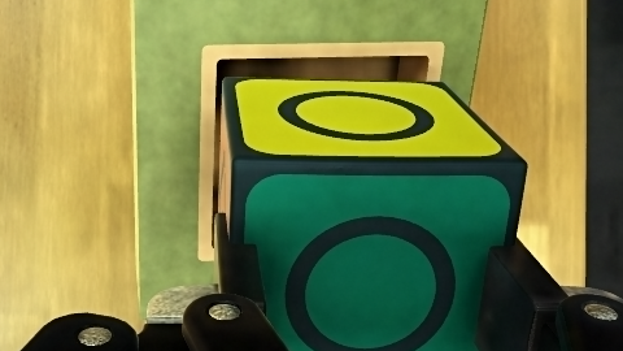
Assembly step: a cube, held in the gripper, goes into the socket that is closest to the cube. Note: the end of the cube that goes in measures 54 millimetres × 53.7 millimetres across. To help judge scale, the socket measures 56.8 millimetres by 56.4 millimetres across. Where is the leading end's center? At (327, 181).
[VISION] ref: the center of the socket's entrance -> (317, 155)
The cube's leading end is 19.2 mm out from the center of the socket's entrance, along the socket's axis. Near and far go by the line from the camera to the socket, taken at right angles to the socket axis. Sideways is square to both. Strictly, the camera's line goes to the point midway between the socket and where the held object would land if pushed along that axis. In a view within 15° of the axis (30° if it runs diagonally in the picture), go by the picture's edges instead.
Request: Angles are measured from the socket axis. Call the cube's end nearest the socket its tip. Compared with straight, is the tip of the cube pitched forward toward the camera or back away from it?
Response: The tip is pitched back away from the camera.
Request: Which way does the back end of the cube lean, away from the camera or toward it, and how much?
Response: Toward the camera, 8 degrees.
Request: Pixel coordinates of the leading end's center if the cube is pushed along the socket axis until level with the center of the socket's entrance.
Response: (309, 147)
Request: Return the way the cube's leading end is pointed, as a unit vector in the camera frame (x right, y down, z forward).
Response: [-0.06, -0.34, 0.94]
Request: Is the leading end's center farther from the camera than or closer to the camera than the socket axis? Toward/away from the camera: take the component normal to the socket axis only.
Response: closer
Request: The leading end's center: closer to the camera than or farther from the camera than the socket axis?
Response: closer
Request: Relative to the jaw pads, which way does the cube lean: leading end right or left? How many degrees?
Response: 0°
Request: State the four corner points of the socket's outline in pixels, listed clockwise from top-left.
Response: (216, 59), (430, 55), (404, 238), (211, 249)
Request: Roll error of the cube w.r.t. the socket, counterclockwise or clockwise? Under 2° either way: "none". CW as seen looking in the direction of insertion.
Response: none
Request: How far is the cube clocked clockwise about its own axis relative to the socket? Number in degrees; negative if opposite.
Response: 1
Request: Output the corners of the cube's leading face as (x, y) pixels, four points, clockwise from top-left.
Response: (221, 75), (445, 80), (421, 277), (216, 276)
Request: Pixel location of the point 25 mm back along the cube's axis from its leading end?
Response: (343, 224)
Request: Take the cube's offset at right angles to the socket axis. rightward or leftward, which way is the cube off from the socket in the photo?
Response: leftward
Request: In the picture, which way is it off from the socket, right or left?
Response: left
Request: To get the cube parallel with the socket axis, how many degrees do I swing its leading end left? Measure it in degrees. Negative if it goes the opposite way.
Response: 3
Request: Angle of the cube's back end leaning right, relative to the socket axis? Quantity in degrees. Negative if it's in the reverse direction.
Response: -3
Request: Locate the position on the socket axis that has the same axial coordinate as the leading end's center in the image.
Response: (335, 189)
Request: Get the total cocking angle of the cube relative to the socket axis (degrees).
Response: 9
